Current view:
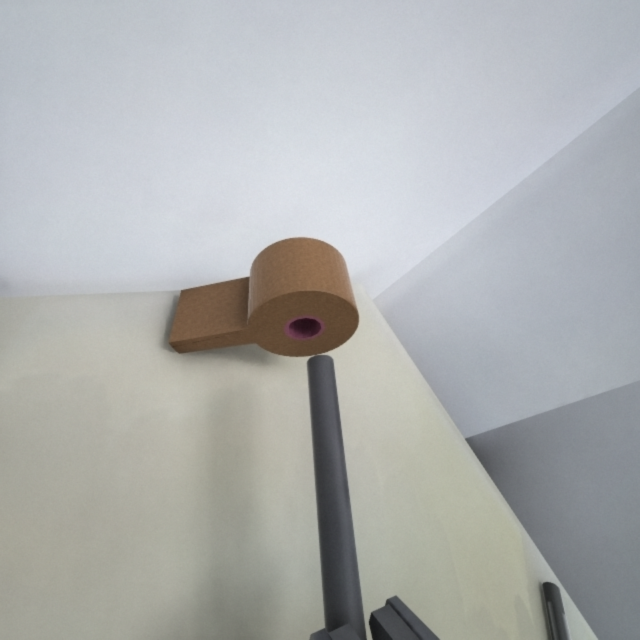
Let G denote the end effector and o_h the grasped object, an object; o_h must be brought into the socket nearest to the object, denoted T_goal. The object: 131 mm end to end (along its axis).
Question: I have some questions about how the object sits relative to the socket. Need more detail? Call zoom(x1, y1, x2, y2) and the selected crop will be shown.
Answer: zoom(200, 250, 410, 460)
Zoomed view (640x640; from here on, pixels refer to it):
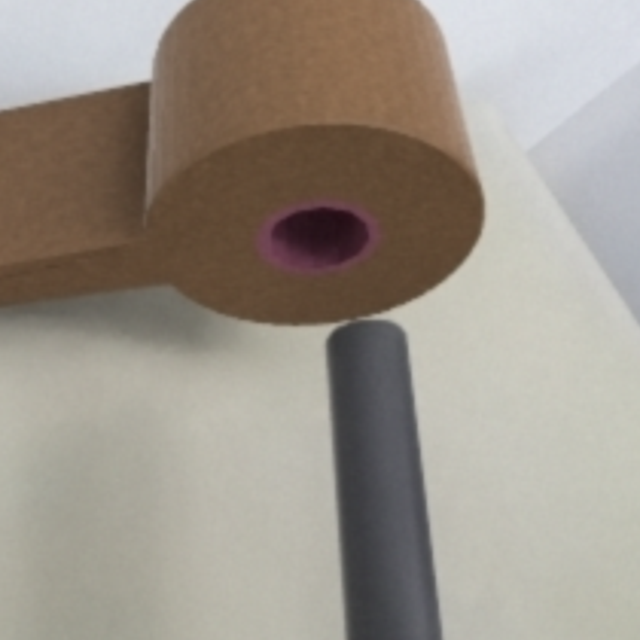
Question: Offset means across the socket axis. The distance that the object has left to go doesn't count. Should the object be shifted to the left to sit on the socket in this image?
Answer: Yes
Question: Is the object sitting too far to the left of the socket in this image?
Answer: No
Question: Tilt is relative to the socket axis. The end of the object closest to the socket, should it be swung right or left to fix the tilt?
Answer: It should be swung left.
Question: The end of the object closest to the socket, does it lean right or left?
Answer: It leans right.
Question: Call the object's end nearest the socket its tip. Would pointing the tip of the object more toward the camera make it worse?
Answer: Yes
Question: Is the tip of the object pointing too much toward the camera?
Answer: Yes
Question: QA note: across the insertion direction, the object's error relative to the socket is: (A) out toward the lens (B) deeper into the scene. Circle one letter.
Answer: A
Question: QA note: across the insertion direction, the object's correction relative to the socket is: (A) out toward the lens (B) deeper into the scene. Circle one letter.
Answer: B
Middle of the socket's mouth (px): (318, 239)
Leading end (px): (365, 330)
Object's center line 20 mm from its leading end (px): (379, 481)
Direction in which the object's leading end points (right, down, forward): [-0.09, -0.86, 0.50]
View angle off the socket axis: 54 degrees
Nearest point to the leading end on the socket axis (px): (330, 354)
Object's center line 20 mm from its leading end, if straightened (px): (383, 474)
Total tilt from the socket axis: 8 degrees
